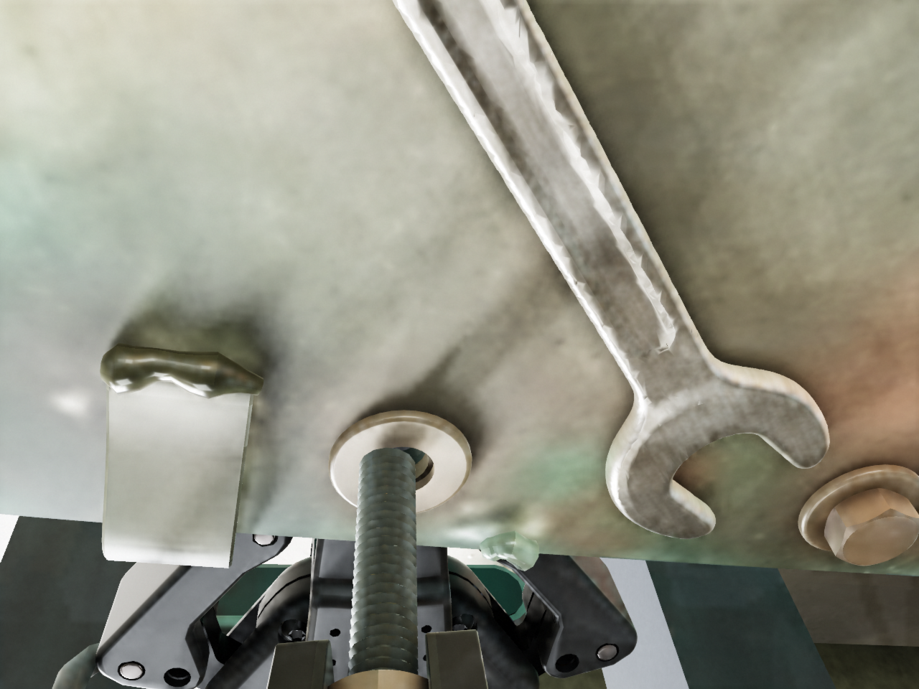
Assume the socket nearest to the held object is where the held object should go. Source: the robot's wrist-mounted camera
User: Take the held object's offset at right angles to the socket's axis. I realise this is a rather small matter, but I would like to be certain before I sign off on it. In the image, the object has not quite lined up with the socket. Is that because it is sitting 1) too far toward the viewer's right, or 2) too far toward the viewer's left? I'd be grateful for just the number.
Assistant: 2

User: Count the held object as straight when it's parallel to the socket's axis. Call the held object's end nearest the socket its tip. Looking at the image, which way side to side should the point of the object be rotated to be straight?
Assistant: Left

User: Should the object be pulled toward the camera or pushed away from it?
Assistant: pushed

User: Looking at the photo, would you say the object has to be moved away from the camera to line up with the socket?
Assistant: Yes
